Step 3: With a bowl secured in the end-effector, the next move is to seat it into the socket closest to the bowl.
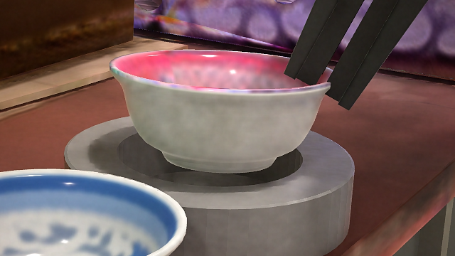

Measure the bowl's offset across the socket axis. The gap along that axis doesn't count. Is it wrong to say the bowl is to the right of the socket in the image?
No
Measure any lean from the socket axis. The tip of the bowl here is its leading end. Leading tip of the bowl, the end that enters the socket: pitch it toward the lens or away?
Away
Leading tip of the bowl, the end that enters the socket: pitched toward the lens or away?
Toward the lens
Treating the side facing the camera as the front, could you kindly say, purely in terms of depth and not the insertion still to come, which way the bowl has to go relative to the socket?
Toward the back
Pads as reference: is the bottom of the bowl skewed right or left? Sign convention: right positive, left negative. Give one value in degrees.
25
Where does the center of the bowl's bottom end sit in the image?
(218, 158)
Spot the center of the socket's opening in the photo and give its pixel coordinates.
(210, 153)
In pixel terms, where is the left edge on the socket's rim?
(116, 148)
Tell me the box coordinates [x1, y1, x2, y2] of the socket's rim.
[116, 124, 302, 186]
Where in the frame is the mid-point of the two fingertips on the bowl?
(324, 77)
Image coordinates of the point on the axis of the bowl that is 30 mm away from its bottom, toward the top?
(223, 82)
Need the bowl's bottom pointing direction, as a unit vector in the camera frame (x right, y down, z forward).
[-0.05, 0.97, 0.22]
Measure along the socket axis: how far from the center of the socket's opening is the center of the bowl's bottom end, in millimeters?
3 mm
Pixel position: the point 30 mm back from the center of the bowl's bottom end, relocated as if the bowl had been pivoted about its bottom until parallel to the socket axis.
(223, 83)
